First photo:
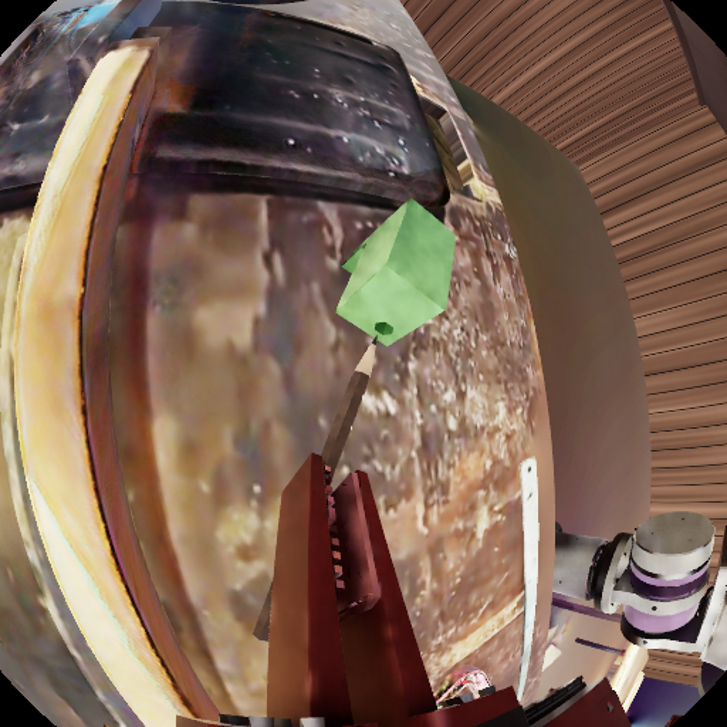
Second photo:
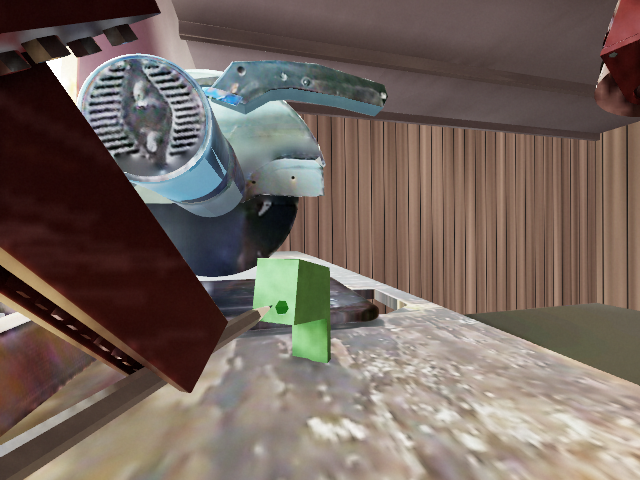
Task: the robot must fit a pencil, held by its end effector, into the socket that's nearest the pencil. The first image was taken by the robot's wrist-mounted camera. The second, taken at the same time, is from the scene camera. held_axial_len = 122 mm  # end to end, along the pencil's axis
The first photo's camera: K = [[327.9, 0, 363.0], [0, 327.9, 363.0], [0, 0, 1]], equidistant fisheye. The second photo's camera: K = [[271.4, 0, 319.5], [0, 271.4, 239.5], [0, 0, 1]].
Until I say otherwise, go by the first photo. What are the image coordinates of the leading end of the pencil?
(376, 335)
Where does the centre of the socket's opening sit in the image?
(383, 328)
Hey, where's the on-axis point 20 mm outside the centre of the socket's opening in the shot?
(370, 370)
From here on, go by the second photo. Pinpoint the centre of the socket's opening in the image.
(281, 307)
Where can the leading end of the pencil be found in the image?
(272, 305)
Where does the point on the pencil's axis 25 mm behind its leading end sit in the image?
(243, 322)
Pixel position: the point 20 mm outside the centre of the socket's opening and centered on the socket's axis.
(260, 309)
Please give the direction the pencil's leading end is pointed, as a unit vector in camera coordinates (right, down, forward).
[0.31, -0.06, 0.95]
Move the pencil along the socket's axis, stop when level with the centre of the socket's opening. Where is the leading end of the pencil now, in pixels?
(278, 305)
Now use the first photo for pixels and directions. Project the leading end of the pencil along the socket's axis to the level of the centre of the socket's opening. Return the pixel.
(380, 324)
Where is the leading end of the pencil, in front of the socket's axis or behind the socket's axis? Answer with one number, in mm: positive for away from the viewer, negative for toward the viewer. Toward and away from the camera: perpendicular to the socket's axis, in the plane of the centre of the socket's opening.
-2.0
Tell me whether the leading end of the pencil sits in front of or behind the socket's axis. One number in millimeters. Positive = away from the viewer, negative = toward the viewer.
-2.0
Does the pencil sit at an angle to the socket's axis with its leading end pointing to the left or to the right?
Right
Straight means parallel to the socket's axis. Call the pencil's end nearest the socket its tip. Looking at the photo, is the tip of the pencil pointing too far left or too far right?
It's pointing too far right.
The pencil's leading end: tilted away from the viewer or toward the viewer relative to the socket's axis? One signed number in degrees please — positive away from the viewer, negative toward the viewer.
-14.5
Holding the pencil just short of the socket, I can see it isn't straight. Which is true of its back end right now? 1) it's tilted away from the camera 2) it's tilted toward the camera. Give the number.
1
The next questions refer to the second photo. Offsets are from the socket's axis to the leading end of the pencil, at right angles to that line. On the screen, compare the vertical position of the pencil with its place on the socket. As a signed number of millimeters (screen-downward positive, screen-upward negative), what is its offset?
-1.4 mm
